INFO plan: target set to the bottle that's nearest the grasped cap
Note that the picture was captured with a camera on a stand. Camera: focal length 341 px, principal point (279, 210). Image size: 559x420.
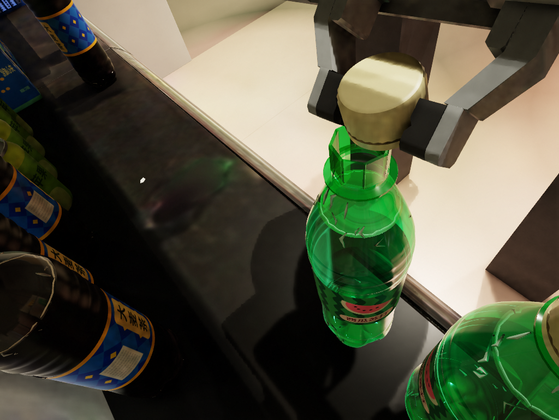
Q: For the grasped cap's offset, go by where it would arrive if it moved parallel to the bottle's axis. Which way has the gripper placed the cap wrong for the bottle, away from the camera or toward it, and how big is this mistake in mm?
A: Away from the camera, 5 mm.
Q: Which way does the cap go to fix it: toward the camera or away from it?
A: Toward the camera, 5 mm.
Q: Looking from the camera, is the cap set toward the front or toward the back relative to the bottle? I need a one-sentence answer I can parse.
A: It is set toward the back.
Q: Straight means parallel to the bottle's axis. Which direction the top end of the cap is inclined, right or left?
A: It is inclined to the left.
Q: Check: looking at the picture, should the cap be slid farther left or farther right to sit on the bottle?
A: Farther left
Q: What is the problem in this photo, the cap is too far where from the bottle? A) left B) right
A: B
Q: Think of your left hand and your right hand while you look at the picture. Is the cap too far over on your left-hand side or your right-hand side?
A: It's too far over on the right-hand side.
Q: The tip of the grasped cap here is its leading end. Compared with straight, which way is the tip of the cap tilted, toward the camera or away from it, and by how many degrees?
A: Away from the camera, 5.8°
